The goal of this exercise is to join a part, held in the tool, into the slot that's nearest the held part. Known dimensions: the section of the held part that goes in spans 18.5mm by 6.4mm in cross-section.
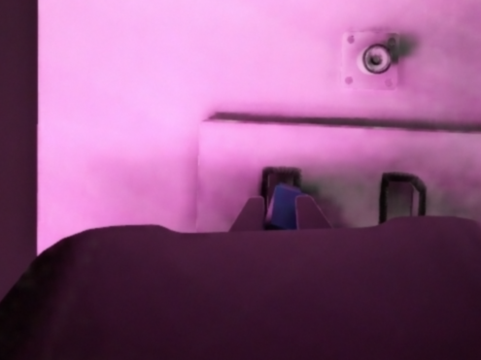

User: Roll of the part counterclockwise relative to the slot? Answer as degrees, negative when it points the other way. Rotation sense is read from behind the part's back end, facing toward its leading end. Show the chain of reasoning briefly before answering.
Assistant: Across its leading end, its midline runs from (270, 210) to (291, 216)
Matched to the slot, that would run from (269, 212) to (291, 213)
So it's rolled about 15° clockwise
Answer: -15
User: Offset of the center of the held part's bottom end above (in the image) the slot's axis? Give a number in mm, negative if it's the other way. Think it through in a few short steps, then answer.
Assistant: Leading end at (280, 213), slot at (279, 206)
Gap along the axis ≈ 1.8 mm
Pushed straight in, it lands at (280, 212)
Its miss has a component of 5.9 px down in the image
Scale that way ≈ 3.27 px/mm
Offset = 5.9 / 3.27 = 1.8 mm
Answer: -1.8
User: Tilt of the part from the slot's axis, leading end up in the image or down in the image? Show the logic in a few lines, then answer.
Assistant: Leading end at (280, 213)
10 mm back along its center line: (280, 224)
If it were straight, that would be at (280, 221)
The difference has a component of 3.4 px down in the image
At about 3.49 px/mm, that's 3.4 / 3.49 = 1.0 mm
Its back end leans asin(1.0 / 10) = 6° that way, so its leading end points up in the image
Answer: Up
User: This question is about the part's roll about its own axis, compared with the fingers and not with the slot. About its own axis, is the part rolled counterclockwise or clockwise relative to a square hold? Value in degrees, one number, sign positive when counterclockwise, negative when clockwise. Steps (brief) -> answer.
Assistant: Across its leading end, its midline runs from (270, 210) to (291, 216)
Square in the fingers, that would run from (269, 213) to (291, 213)
So it's rolled about 19° clockwise
Answer: -19
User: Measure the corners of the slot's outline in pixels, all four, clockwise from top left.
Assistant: (268, 173), (293, 174), (290, 238), (265, 237)
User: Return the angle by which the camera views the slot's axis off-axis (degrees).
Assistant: 12
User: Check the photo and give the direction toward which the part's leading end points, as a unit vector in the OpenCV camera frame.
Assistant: [-0.04, -0.20, 0.98]
